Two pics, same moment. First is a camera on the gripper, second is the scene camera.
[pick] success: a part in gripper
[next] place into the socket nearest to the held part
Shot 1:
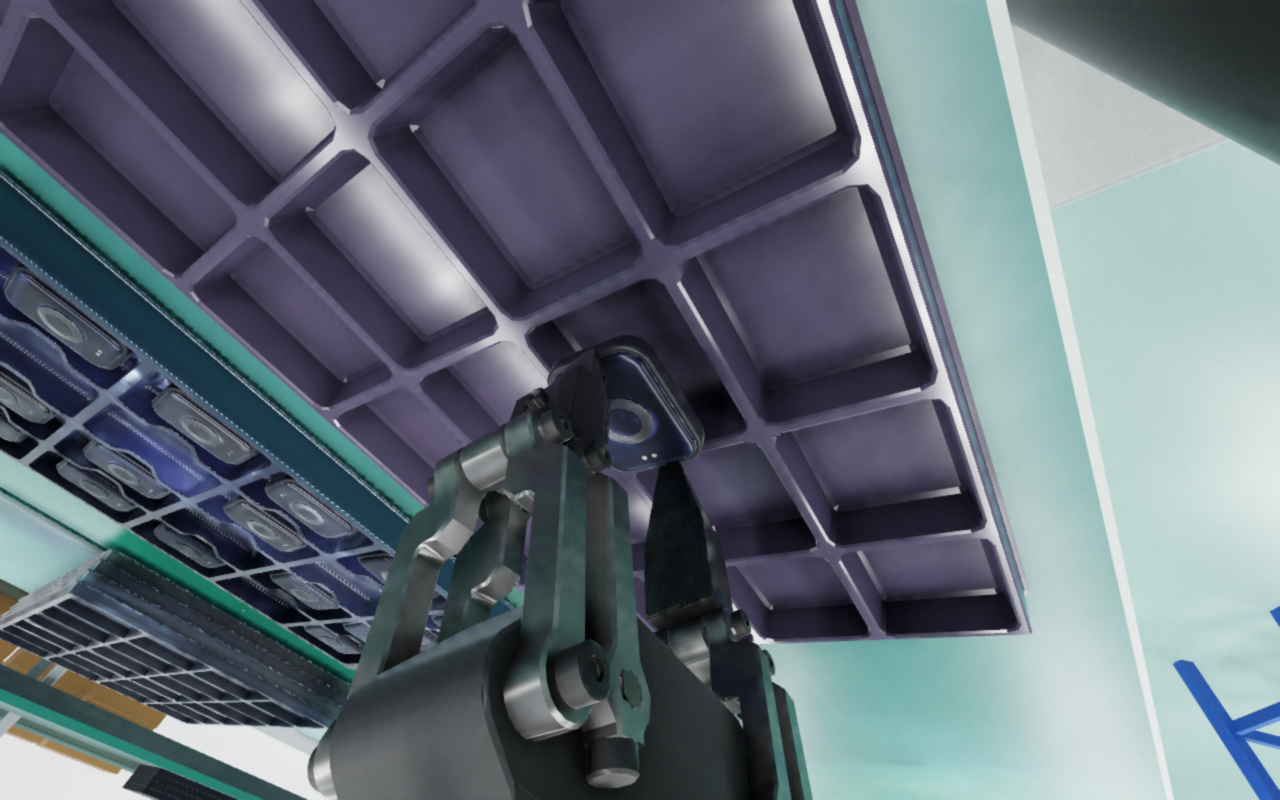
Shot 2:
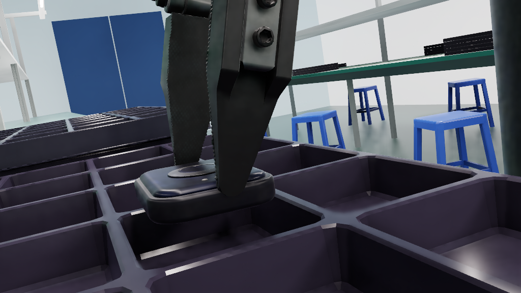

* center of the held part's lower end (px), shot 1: (630, 401)
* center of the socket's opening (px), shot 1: (637, 383)
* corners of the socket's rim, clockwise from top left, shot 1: (519, 333), (657, 272), (752, 431), (622, 463)
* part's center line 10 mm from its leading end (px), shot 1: (623, 421)
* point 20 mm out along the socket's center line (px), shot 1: (622, 422)
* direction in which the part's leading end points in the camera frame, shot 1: [0.20, -0.64, 0.74]
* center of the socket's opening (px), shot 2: (209, 217)
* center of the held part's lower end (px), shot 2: (202, 199)
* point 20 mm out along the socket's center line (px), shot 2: (199, 160)
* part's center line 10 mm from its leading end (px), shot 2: (197, 170)
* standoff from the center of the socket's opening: 7 mm
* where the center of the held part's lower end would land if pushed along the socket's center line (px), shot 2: (205, 219)
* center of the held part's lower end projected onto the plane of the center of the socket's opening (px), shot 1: (635, 388)
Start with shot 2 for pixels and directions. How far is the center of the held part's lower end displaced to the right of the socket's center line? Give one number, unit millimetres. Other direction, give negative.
-1
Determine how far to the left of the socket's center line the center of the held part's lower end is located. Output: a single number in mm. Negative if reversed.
1
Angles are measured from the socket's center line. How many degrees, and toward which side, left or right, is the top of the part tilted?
2 degrees, right
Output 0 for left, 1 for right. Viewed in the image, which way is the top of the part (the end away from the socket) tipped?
1
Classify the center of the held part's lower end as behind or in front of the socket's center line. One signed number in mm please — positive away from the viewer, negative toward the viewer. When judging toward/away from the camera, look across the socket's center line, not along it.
-2
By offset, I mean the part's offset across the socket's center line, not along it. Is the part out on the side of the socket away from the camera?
No
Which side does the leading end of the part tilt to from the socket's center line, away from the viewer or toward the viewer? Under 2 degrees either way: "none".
none
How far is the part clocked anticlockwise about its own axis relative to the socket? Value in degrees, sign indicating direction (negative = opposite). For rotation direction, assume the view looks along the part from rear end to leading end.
-1
